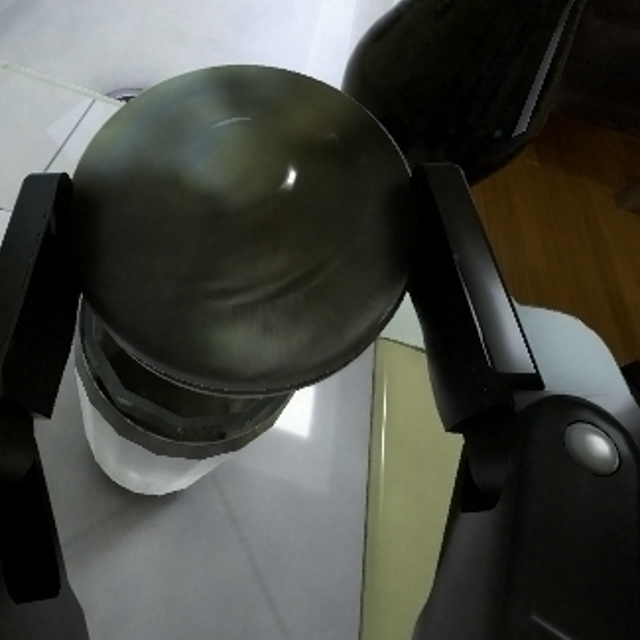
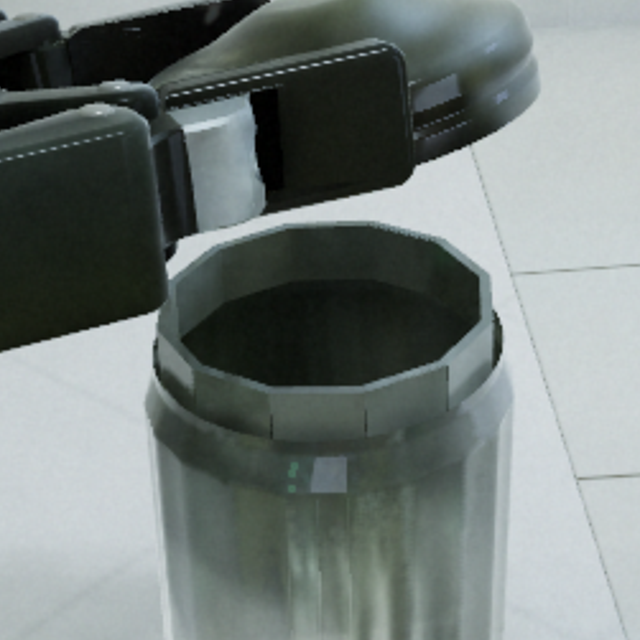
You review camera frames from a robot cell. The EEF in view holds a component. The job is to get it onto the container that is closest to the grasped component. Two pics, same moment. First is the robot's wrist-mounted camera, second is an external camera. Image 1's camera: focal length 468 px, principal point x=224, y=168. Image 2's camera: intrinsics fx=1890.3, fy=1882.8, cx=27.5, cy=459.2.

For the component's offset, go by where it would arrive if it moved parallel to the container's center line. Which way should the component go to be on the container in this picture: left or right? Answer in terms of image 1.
left

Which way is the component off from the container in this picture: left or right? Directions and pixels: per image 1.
right

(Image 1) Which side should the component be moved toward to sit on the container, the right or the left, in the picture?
left

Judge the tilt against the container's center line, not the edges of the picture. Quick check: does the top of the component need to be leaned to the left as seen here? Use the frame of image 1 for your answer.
No.

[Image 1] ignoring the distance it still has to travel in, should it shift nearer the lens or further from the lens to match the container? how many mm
nearer the lens, 3.3 mm

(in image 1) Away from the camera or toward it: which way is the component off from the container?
away

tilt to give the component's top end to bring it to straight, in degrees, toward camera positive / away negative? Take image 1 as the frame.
-11°
